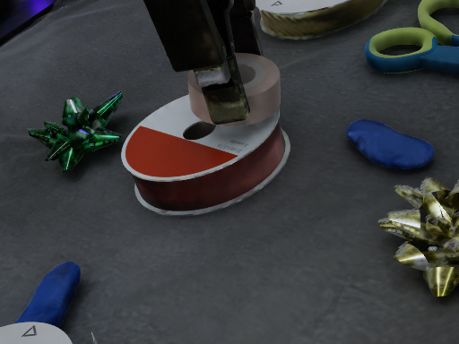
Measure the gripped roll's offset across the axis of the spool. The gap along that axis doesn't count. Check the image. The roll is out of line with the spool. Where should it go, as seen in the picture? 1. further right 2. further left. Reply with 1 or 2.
2
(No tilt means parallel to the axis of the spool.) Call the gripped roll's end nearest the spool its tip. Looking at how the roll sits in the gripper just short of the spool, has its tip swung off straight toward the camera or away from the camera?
Its tip has swung 5° away from the camera.
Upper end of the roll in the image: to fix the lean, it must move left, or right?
left
